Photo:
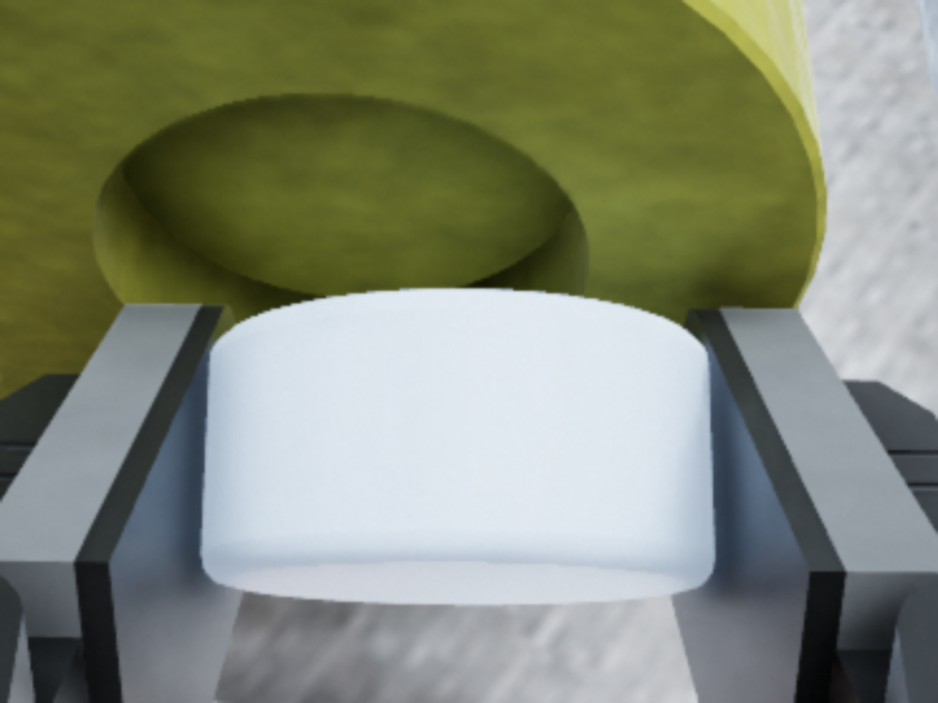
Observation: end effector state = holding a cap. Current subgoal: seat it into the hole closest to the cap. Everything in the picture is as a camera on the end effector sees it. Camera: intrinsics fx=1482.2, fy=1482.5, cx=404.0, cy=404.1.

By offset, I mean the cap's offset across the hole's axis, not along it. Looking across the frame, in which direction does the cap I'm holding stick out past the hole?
To the right.
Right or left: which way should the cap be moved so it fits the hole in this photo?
left
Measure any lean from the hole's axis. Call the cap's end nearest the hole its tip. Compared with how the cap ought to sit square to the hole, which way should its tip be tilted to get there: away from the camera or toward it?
Away from the camera
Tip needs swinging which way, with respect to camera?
Away from the camera.
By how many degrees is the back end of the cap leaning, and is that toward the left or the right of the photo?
3°, toward the right.
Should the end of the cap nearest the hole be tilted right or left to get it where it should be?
right
